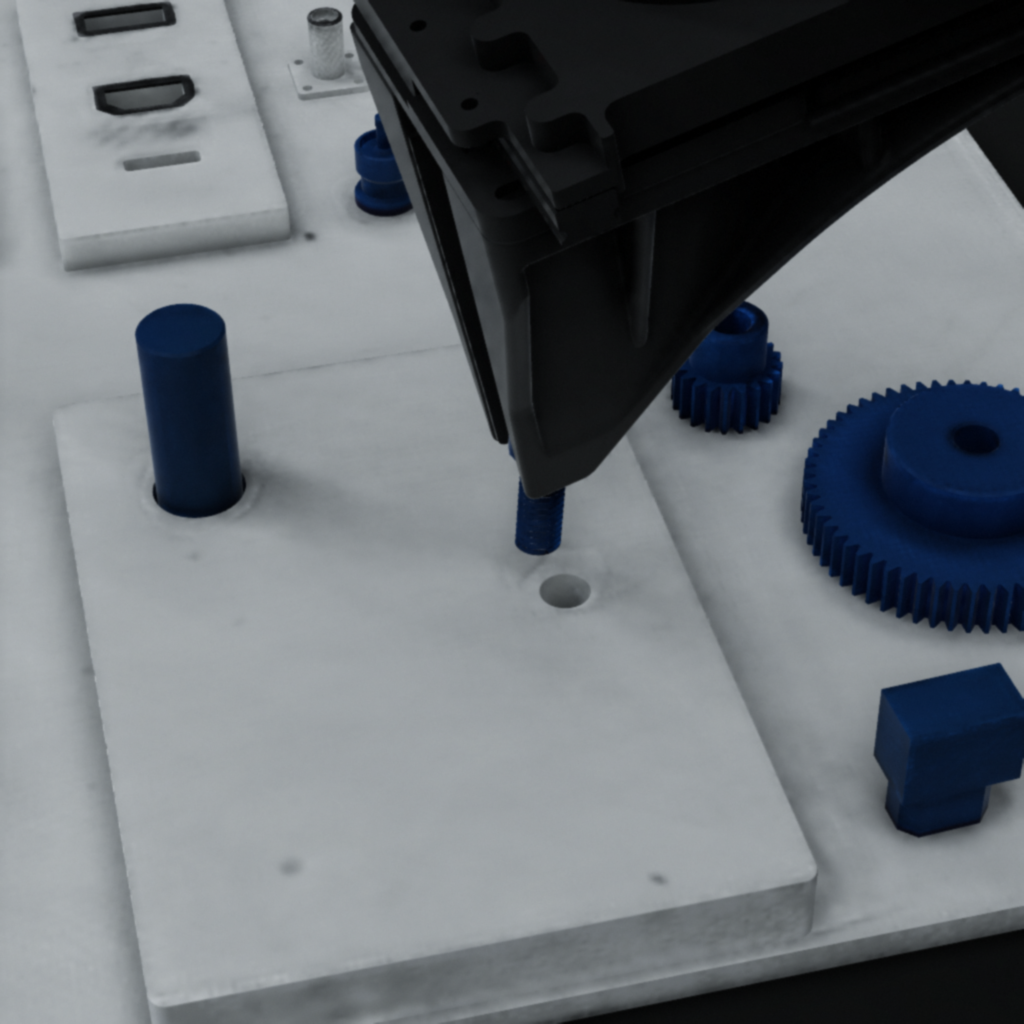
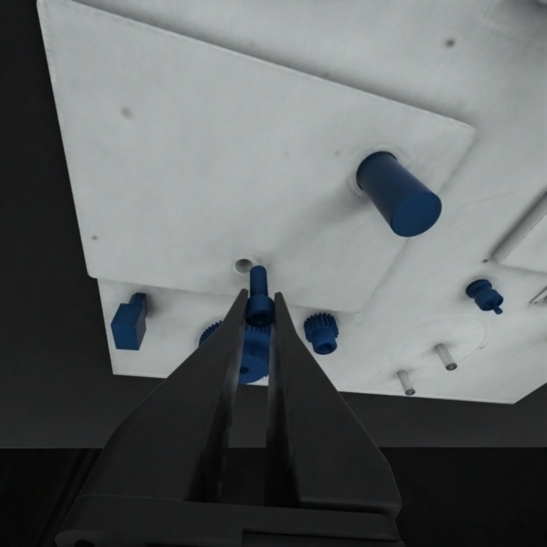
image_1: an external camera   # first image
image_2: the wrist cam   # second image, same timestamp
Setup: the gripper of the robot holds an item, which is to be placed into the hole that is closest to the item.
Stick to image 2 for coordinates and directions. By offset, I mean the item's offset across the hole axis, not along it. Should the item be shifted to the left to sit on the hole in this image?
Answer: Yes
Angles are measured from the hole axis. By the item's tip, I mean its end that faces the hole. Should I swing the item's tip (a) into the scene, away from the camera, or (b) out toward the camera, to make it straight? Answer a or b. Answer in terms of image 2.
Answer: a
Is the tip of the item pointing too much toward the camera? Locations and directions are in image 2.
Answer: Yes
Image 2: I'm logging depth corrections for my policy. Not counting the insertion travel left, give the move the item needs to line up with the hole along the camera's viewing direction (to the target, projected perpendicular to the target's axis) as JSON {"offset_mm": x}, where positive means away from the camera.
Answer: {"offset_mm": 2.0}
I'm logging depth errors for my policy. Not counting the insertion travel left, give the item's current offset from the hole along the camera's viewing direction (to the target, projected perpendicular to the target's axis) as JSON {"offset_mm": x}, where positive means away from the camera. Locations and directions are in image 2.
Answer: {"offset_mm": -2.0}
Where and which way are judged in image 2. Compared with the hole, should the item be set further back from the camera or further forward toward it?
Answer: Further back
